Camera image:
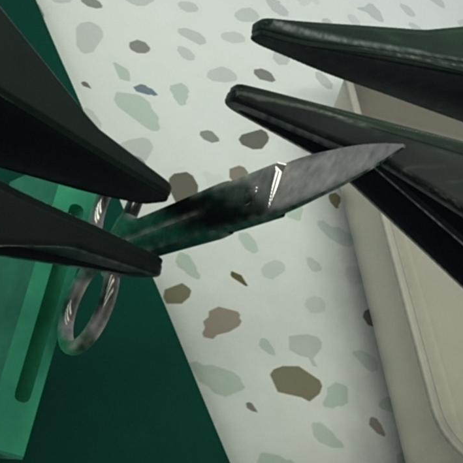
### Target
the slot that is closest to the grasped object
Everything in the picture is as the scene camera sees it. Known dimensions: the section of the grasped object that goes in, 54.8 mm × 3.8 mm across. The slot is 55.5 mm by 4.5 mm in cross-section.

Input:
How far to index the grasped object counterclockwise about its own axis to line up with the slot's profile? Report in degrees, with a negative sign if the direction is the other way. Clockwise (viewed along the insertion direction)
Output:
+1
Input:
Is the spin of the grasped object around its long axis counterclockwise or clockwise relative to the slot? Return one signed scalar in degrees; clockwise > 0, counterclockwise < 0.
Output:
+1
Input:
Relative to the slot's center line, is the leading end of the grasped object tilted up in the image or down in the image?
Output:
Down
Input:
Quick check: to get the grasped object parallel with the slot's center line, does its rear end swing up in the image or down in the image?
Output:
Down
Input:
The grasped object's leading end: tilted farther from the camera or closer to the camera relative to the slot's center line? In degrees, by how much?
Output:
2° farther
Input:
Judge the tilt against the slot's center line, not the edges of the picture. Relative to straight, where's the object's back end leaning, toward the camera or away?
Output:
It's leaning toward the camera.
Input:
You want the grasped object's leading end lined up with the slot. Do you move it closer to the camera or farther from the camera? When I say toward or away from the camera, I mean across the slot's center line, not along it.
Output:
Closer
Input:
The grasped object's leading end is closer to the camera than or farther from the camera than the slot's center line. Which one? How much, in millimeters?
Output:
8.9 mm farther
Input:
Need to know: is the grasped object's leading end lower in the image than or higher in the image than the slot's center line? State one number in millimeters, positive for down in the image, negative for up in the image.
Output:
-8.4
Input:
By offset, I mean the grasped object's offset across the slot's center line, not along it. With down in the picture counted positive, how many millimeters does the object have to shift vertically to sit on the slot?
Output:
8.4 mm
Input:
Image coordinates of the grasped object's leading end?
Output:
(81, 260)
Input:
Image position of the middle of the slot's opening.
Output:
(50, 300)
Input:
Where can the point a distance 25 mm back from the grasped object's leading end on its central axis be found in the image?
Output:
(120, 246)
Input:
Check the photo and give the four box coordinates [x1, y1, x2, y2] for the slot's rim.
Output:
[12, 201, 85, 404]
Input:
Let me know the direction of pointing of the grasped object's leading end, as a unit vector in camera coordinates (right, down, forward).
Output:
[-0.52, 0.19, 0.83]
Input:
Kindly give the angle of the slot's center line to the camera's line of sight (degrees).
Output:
24
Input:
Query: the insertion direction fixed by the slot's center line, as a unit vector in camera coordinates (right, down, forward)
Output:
[-0.56, 0.16, 0.82]
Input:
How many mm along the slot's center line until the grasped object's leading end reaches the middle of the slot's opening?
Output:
5.3 mm
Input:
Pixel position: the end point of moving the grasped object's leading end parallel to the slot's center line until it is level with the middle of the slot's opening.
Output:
(72, 262)
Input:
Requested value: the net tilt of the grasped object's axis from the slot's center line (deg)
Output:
3
